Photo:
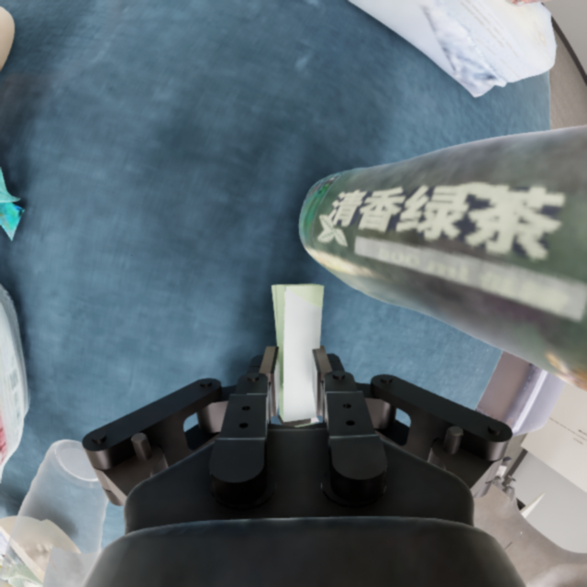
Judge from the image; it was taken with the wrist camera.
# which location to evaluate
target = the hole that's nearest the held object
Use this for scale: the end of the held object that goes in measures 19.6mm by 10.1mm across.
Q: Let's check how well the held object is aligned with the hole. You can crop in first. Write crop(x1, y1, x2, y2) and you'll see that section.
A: crop(230, 280, 400, 450)
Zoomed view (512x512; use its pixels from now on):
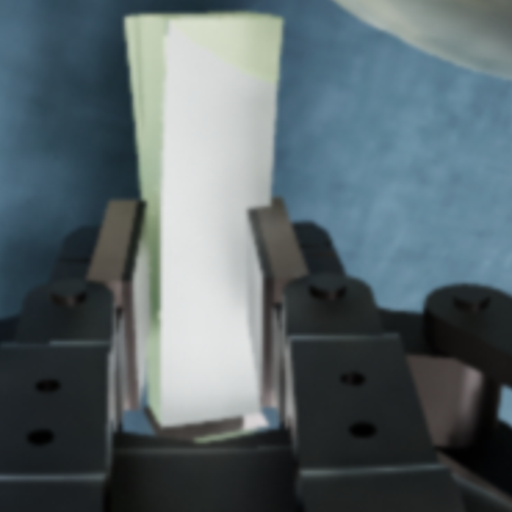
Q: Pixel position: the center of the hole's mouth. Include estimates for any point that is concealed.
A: (204, 416)
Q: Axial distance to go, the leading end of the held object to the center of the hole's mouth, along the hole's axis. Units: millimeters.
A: 3.5 mm
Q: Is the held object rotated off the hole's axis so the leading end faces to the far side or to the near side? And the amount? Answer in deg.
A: near side, 7.1°
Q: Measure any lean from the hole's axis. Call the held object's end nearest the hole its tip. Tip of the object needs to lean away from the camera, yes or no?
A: Yes
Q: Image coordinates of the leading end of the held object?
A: (203, 410)
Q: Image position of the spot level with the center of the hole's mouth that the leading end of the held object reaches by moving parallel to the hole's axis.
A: (203, 423)
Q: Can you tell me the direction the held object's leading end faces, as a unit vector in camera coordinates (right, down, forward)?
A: [-0.01, 0.99, 0.12]
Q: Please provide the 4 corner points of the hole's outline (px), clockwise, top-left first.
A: (141, 407), (246, 389), (269, 424), (158, 445)
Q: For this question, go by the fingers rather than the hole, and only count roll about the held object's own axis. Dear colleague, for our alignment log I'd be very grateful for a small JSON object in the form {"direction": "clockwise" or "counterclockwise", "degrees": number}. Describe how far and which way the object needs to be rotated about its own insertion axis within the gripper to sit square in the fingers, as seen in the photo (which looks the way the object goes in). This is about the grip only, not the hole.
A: {"direction": "clockwise", "degrees": 14.9}
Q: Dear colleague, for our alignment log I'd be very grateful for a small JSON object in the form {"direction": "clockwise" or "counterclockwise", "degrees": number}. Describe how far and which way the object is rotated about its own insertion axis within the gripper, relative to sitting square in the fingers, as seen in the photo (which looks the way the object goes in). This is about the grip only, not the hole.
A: {"direction": "counterclockwise", "degrees": 14.9}
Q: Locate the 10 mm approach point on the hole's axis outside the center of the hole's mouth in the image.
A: (206, 376)
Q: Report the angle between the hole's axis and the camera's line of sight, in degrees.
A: 51.5°
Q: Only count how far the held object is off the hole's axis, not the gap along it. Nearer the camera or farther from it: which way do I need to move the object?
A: Farther from it.
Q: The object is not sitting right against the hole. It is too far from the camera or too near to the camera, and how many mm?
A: Too near to the camera, by 2.3 mm.
